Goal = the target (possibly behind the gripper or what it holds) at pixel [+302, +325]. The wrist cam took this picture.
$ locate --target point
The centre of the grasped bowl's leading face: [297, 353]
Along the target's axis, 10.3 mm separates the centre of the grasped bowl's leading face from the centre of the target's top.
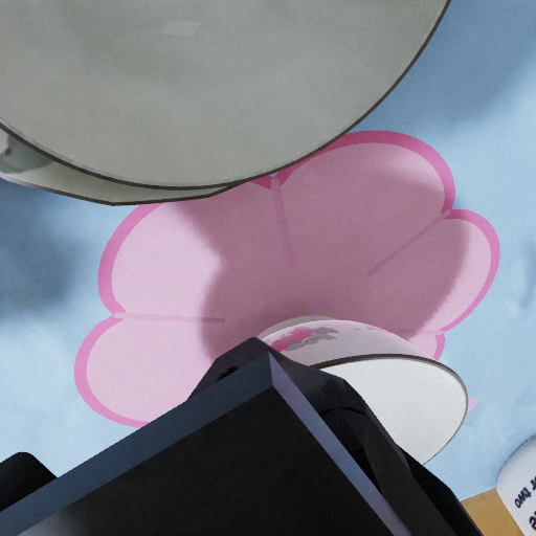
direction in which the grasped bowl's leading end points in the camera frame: [-0.22, -0.69, 0.69]
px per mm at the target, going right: 2.8
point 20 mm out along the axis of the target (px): [322, 366]
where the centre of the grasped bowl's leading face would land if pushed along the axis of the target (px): [287, 333]
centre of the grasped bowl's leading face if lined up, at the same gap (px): [312, 345]

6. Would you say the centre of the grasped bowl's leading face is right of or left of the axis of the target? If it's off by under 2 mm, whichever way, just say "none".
left

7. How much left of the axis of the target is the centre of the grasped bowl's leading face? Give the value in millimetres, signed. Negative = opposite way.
6.1

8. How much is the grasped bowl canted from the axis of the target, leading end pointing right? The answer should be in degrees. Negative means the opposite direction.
6

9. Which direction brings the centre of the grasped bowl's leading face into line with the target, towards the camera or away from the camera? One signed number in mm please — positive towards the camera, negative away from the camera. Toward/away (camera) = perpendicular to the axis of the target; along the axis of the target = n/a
0.5

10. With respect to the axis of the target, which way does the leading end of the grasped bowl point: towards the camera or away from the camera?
towards
